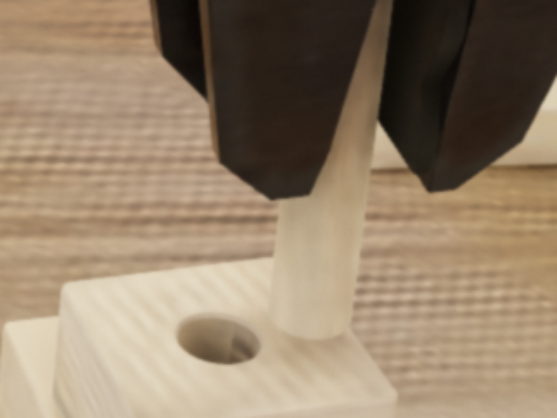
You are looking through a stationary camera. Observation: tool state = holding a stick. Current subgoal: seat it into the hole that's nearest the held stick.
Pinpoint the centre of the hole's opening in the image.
[219, 335]
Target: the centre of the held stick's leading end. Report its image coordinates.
[309, 317]
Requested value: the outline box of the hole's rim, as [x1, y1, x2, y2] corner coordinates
[177, 311, 261, 361]
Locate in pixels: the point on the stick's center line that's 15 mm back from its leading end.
[322, 202]
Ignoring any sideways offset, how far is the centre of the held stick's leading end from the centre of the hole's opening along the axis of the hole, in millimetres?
4.5 mm
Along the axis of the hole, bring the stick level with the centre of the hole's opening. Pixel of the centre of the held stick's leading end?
[304, 350]
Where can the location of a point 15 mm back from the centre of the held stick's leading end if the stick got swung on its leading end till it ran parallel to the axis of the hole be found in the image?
[326, 202]
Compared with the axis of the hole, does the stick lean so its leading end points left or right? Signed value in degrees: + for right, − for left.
2
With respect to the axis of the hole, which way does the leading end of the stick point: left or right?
right
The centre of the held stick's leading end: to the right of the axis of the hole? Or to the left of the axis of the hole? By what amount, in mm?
right, 9.6 mm
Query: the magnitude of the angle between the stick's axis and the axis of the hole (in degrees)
2°
